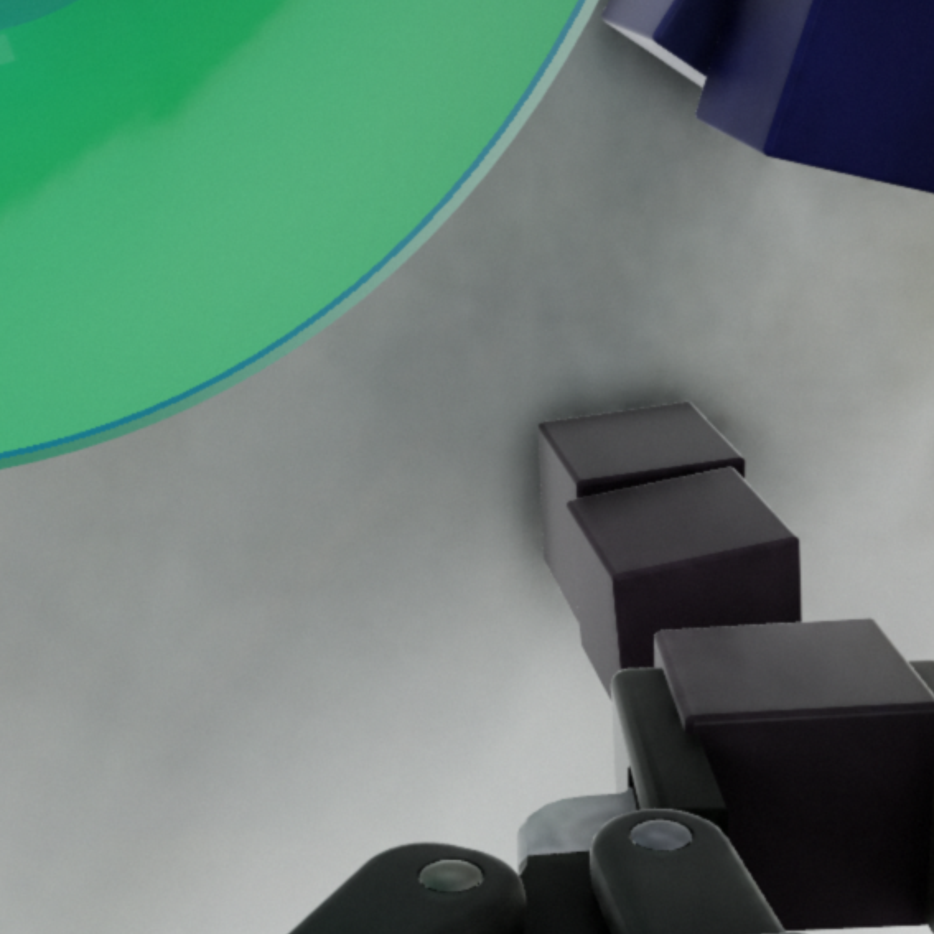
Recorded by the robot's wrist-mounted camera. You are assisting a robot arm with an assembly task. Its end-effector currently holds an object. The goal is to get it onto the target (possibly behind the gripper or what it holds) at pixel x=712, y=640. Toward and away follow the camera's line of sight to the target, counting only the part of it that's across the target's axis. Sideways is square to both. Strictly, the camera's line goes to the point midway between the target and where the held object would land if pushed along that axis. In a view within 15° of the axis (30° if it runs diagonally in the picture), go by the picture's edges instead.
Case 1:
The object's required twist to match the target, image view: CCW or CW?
CCW
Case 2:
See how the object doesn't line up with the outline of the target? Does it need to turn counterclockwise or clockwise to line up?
counterclockwise
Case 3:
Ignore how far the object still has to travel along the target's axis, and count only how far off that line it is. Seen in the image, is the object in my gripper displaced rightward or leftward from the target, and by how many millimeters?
Leftward, 0.7 mm
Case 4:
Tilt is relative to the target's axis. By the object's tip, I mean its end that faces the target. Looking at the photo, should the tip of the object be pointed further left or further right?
It should be pointed further left.
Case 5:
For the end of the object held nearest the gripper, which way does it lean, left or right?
left
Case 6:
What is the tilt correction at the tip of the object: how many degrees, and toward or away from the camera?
13° toward the camera
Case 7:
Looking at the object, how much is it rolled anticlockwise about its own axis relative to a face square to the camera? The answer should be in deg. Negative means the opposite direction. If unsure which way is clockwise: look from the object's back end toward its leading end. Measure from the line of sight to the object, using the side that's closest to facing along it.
-24
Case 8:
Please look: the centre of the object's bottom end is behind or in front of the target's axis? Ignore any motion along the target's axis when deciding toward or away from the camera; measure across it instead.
in front
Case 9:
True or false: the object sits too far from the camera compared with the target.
False
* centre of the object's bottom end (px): (762, 722)
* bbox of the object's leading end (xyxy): [652, 615, 875, 823]
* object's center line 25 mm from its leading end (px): (812, 823)
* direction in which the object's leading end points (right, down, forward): [0.05, -0.33, 0.94]
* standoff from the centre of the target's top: 25.1 mm
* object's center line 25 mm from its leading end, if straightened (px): (852, 851)
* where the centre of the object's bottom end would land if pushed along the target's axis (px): (693, 622)
